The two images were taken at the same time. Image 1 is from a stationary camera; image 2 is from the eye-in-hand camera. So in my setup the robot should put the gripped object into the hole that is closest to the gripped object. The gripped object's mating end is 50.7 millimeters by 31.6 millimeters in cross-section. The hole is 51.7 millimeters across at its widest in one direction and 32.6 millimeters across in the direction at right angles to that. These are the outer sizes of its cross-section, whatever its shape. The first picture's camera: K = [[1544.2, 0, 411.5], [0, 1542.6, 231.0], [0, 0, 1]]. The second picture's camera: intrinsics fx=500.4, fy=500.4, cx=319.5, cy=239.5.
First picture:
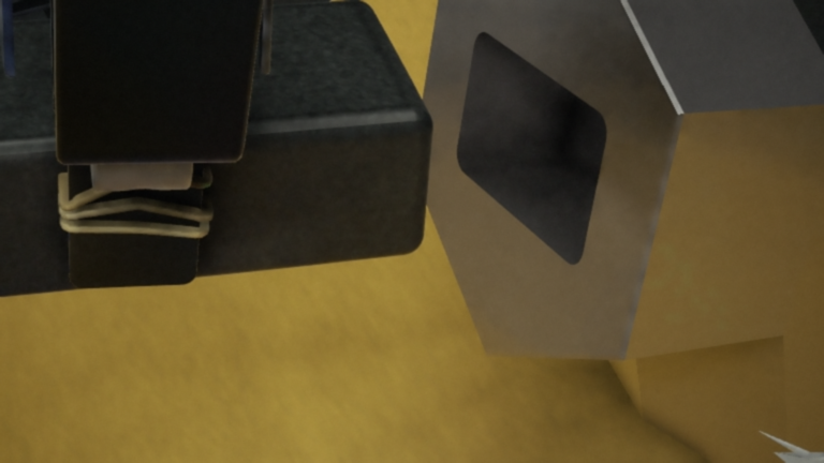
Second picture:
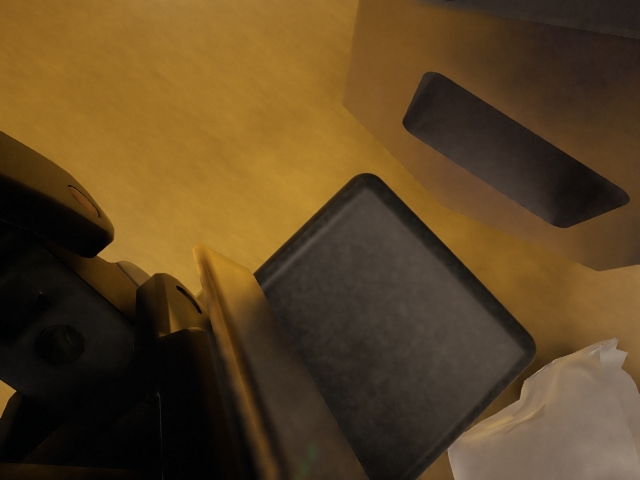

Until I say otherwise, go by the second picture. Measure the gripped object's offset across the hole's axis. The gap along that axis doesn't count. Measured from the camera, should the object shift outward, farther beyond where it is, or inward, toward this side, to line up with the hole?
Outward

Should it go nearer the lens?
No

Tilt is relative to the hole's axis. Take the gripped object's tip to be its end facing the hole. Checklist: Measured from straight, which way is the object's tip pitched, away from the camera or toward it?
The tip is pitched 5° toward the camera.

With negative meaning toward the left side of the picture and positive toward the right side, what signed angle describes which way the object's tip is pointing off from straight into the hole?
+13°

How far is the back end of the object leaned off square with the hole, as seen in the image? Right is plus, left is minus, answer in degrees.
-13°

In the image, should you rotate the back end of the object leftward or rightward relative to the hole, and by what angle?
Rightward, 13°
